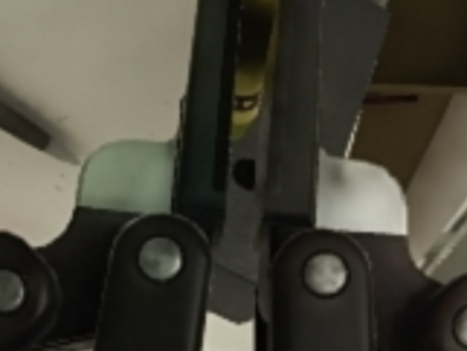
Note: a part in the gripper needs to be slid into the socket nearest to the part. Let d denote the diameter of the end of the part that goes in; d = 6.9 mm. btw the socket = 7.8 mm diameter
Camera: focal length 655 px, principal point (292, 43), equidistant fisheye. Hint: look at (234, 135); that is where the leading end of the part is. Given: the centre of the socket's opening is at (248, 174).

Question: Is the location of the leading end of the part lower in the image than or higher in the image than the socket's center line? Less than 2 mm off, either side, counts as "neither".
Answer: higher

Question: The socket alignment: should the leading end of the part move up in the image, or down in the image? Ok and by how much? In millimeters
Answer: down, 4.9 mm
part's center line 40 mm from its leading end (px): (251, 31)
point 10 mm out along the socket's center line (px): (265, 158)
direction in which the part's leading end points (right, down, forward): [-0.14, 0.55, 0.82]
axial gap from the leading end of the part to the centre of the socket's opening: 8.3 mm
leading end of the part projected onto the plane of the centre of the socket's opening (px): (221, 149)
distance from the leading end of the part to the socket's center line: 8.2 mm
